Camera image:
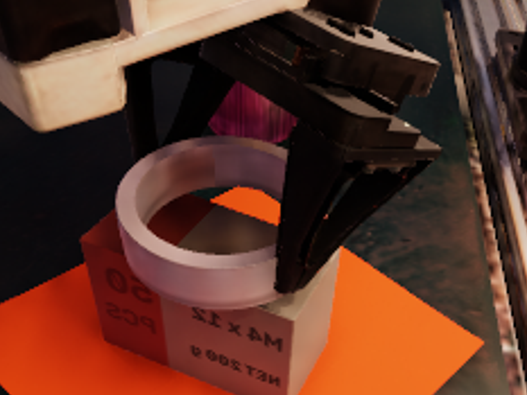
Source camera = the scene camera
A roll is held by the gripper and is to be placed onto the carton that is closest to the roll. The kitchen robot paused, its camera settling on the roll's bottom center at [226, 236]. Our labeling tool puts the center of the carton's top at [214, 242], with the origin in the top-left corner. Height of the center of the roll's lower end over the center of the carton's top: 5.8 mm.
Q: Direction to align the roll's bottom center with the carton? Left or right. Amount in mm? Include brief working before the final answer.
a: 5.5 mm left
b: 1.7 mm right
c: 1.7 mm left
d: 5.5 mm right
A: Bottom at [226, 236], carton at [214, 242]
Gap along the axis ≈ 5.8 mm
Pushed straight on, it lands at [227, 246]
Its miss has a component of 12.5 px right
Scale that way ≈ 2.26 px/mm
Offset = 12.5 / 2.26 = 5.5 mm
Answer: a
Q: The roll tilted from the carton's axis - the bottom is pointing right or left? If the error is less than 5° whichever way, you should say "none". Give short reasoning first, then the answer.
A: Bottom at [226, 236]
20 mm back along its center line: [225, 202]
If it were straight, that would be at [226, 201]
The difference has a component of 1.2 px left
At about 2.41 px/mm, that's 1.2 / 2.41 = 0.5 mm
Its tail end leans asin(0.5 / 20) = 1° that way, so its bottom points right
Answer: none
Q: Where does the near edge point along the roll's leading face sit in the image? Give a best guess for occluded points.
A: [229, 310]
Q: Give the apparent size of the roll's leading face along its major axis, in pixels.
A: 199
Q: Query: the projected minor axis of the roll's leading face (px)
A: 134
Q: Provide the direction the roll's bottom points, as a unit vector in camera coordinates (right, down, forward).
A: [-0.11, 0.68, 0.73]
